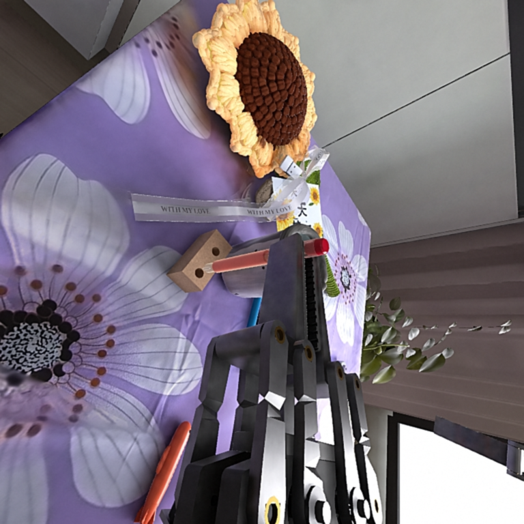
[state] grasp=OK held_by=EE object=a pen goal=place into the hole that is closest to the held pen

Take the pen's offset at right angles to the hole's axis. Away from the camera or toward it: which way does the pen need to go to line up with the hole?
away
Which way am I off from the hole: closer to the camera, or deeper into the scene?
Closer to the camera.
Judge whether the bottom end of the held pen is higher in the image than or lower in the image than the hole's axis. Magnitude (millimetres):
Higher, 2.8 mm
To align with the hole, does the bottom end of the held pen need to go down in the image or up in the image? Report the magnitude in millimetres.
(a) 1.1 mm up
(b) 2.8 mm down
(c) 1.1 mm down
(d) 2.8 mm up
b
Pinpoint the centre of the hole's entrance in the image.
[199, 273]
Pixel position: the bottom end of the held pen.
[203, 269]
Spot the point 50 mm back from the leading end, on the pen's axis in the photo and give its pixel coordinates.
[240, 261]
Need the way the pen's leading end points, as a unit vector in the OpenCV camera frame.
[-0.73, 0.13, 0.67]
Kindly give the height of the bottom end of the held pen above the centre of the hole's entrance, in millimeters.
9.6 mm
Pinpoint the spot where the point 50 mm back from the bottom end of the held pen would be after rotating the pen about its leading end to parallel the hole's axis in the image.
[240, 261]
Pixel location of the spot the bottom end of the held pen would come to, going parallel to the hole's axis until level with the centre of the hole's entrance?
[197, 270]
